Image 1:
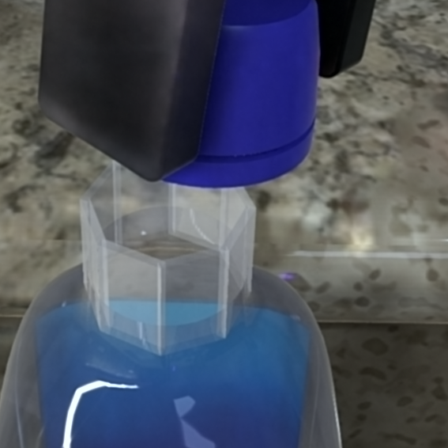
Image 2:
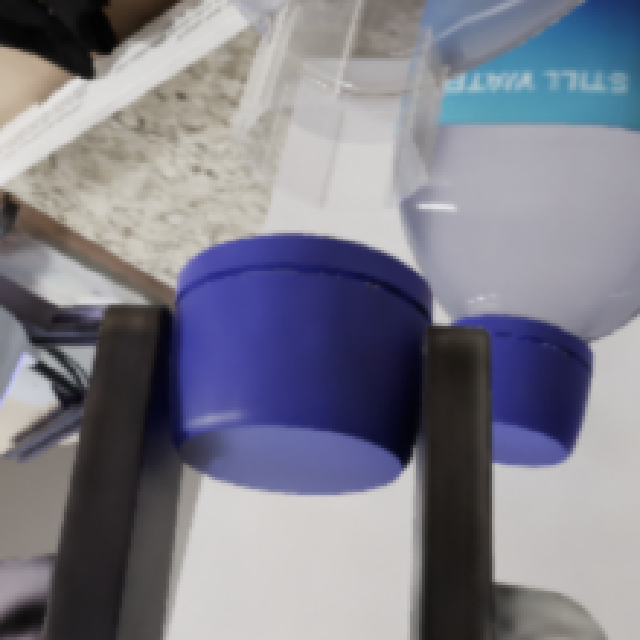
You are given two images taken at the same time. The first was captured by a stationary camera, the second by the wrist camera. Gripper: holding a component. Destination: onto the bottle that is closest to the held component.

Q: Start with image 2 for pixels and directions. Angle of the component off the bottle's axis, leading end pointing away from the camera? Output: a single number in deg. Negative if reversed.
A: 1
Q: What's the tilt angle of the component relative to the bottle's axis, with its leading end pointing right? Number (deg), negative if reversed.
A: -8
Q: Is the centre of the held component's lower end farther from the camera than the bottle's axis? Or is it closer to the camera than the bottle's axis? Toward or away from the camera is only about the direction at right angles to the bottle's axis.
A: Farther
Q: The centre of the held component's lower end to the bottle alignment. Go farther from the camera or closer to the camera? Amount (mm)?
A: 5.1 mm closer
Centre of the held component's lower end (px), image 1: (197, 126)
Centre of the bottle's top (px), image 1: (167, 202)
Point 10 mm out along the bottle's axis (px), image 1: (168, 149)
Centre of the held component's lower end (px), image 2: (305, 292)
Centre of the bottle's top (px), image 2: (329, 159)
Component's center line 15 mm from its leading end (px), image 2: (295, 408)
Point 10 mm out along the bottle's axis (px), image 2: (313, 224)
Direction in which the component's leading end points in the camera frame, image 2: [0.07, -0.84, 0.53]
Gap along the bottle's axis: 16.7 mm
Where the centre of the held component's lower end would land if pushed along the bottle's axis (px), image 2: (331, 181)
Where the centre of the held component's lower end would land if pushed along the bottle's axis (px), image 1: (194, 218)
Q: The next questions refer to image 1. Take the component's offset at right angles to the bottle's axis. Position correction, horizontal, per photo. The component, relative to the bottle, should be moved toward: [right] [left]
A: Left
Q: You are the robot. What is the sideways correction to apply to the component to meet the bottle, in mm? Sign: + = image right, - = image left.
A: -4.0 mm
